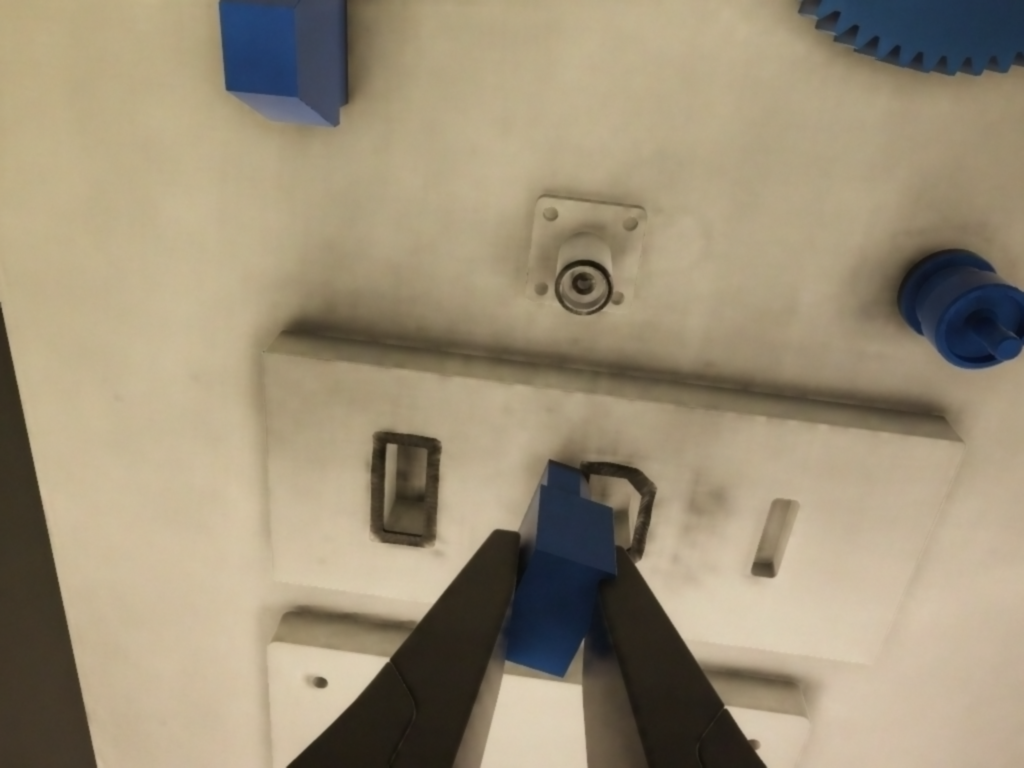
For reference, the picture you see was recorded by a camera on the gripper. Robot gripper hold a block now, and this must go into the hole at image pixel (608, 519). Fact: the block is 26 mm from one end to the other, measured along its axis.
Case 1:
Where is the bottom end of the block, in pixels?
(555, 507)
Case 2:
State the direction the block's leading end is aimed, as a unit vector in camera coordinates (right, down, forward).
[0.08, -0.45, 0.89]
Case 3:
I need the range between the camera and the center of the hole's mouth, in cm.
14.4 cm
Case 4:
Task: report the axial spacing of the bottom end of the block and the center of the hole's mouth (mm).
3.4
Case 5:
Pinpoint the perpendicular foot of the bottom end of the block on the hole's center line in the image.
(609, 531)
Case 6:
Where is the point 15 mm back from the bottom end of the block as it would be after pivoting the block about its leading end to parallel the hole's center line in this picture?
(551, 564)
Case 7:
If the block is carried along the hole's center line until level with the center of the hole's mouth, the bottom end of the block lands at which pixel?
(556, 495)
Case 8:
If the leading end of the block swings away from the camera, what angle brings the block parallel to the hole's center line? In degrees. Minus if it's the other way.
0
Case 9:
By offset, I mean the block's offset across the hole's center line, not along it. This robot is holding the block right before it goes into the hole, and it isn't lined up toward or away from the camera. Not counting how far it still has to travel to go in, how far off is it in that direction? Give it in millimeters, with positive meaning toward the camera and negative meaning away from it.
+4.8 mm
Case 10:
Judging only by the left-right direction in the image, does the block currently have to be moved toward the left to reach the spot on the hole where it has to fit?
No
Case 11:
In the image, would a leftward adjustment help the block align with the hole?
No
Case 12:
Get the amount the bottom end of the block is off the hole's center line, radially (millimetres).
10.4
